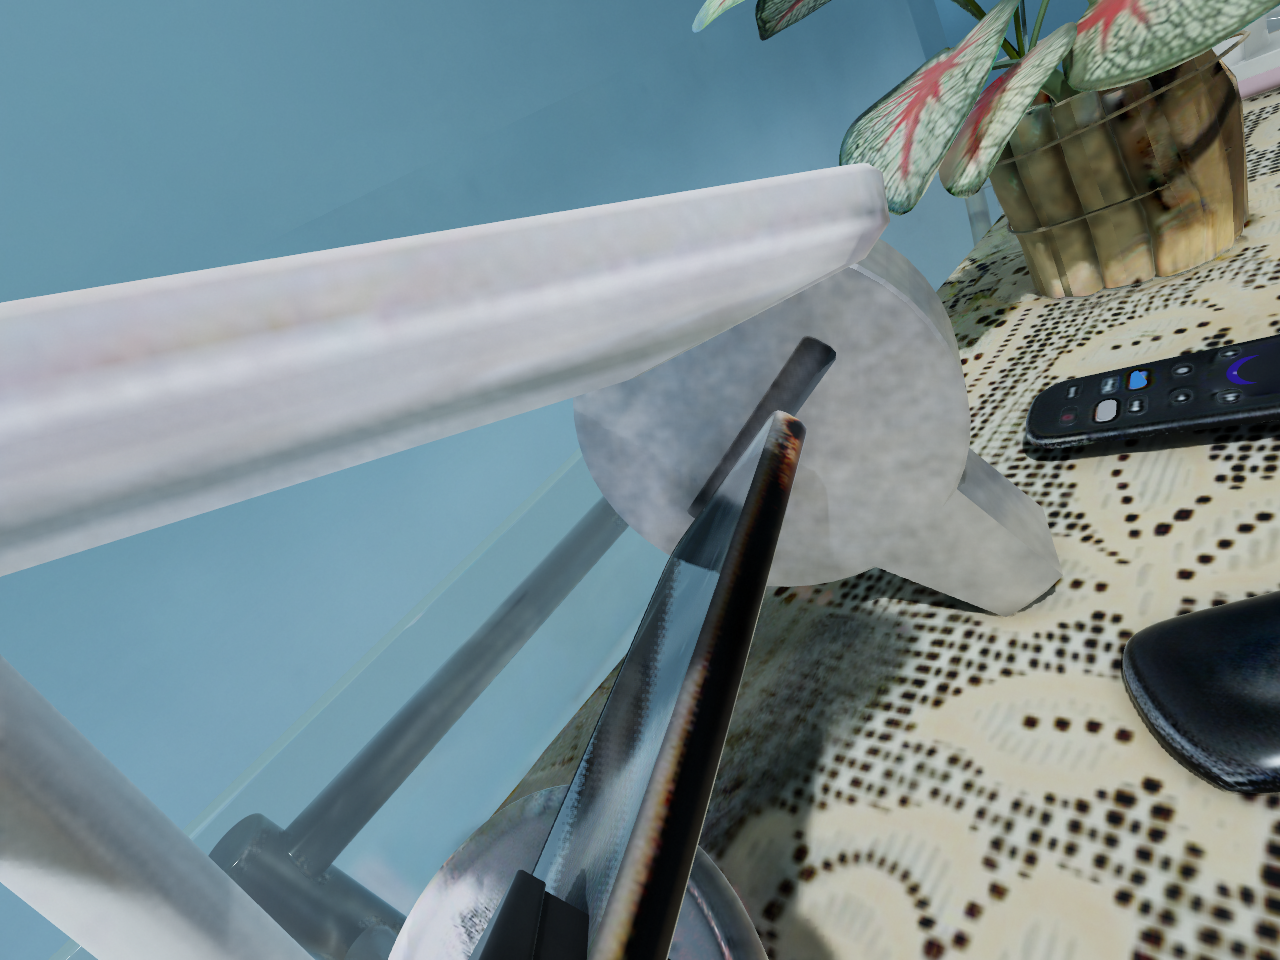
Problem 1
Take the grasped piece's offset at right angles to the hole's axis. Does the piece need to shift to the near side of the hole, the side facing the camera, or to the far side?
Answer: near

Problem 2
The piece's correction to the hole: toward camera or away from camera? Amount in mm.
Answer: Toward camera, 11.1 mm.

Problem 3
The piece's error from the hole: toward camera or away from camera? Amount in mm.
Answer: Away from camera, 11.1 mm.

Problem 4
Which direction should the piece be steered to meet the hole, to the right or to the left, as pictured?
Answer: It should be steered to the right.

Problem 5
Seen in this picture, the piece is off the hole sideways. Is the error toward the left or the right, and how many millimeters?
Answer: Toward the left, 1.7 mm

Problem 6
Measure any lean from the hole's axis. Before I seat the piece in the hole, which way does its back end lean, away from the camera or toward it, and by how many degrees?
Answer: Away from the camera, by 4 degrees.

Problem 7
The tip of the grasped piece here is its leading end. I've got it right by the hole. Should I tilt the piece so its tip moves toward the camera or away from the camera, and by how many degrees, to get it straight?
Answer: Tip away from the camera, 4°

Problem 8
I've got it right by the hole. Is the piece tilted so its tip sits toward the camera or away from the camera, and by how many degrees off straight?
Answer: Tip toward the camera, 4°

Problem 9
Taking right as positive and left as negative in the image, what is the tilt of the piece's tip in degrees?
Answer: 2°

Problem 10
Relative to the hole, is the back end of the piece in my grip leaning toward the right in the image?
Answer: No

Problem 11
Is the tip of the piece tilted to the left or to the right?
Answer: The tip is tilted to the right.
